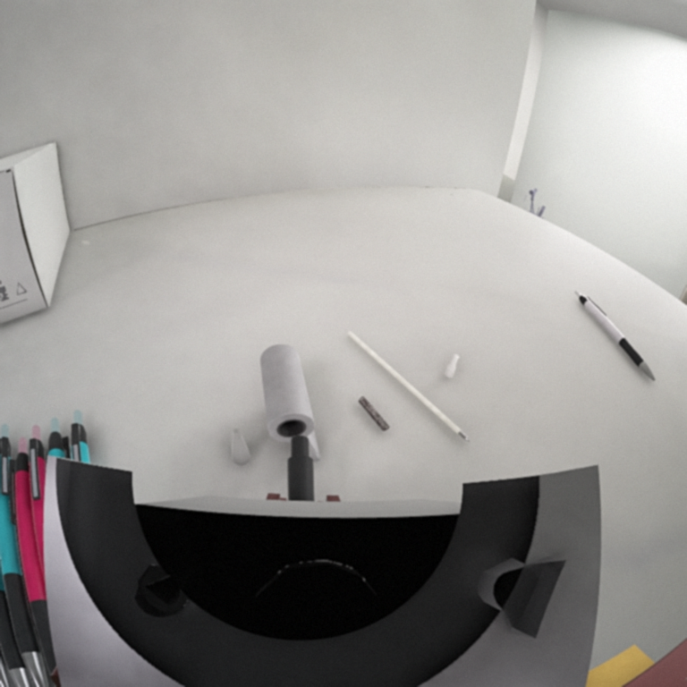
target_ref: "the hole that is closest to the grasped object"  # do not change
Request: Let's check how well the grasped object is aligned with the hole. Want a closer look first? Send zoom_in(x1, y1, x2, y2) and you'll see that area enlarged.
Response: zoom_in(220, 380, 370, 530)
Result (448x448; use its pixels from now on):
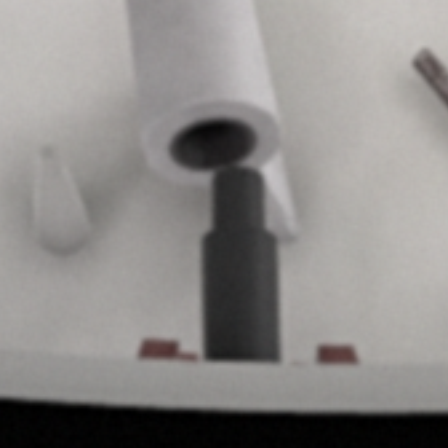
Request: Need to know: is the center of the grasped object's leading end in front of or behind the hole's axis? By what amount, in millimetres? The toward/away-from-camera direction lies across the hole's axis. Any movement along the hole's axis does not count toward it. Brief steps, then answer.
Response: Leading end at (238, 180), hole at (213, 145)
Gap along the axis ≈ 10.3 mm
Pushed straight in, it lands at (225, 117)
Its miss has a component of 25.3 px toward the viewer
Scale that way ≈ 4.61 px/mm
Offset = 25.3 / 4.61 = 5.5 mm
=> In front, 5.5 mm
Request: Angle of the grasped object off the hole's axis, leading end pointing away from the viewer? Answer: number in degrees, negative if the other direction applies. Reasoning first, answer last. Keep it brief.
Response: If it were straight, the grasped object would be seen about 55° from end-on
It's seen about 59° from end-on
Its rear end leans 59 - 55 = 4° away from the viewer, so its leading end points toward the viewer
=> -4
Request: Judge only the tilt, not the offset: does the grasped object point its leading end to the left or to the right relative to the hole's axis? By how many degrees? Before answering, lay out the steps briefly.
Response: Leading end at (238, 180)
20 mm back along its center line: (241, 327)
If it were straight, that would be at (267, 318)
The difference has a component of 27.4 px to the left
At about 8.68 px/mm, that's 27.4 / 8.68 = 3.2 mm
Its rear end leans asin(3.2 / 20) = 9° that way, so its leading end points to the right
=> Right, 9°
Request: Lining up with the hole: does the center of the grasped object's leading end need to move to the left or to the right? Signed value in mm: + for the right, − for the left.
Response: -2.3
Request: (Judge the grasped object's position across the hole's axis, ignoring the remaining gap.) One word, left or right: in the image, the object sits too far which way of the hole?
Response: right
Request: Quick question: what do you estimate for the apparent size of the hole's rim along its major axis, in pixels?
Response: 76 px
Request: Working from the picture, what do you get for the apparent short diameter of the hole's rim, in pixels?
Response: 46 px
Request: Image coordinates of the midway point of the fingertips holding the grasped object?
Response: (246, 436)
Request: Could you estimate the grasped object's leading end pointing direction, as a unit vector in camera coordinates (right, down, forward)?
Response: [-0.08, -0.69, 0.72]
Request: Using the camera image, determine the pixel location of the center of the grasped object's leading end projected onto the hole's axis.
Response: (225, 207)
